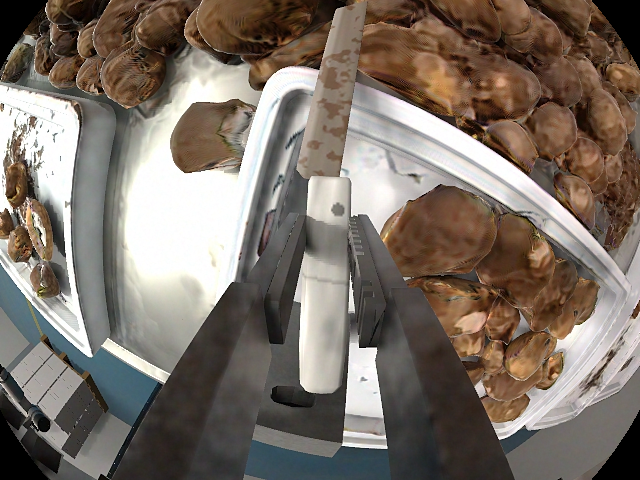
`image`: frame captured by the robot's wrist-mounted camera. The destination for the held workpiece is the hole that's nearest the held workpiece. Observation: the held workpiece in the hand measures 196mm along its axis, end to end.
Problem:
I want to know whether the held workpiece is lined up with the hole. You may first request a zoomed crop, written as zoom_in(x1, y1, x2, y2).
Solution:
zoom_in(210, 270, 410, 470)
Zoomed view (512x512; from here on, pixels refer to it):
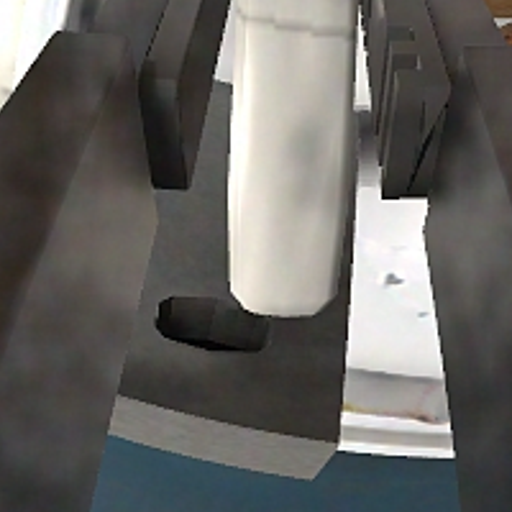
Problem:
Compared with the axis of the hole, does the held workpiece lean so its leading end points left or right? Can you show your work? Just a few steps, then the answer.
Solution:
Leading end at x=282, y=310
50 mm back along its center line: x=297, y=66
If it were straight, that would be at x=352, y=114
The difference has a component of 65.7 px left
At about 6.71 px/mm, that's 65.7 / 6.71 = 9.8 mm
Its back end leans asin(9.8 / 50) = 11° that way, so its leading end points right
Answer: right
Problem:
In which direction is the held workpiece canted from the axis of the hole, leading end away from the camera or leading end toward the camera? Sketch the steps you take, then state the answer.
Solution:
If it were straight, the held workpiece would be seen about 35° from end-on
It's seen about 49° from end-on
Its back end leans 49 - 35 = 14° away from the camera, so its leading end points toward the camera
Answer: toward
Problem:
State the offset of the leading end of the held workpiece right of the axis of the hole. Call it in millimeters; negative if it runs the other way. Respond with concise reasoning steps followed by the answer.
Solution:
Leading end at x=282, y=310, hole at x=214, y=324
Gap along the axis ≈ 8.6 mm
Pushed straight in, it lands at x=273, y=332
Its miss has a component of 59.1 px right
Scale that way ≈ 5.12 px/mm
Offset = 59.1 / 5.12 = 11.5 mm
Answer: 11.5
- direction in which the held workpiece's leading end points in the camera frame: [-0.05, 0.99, 0.10]
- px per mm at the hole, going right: 5.1
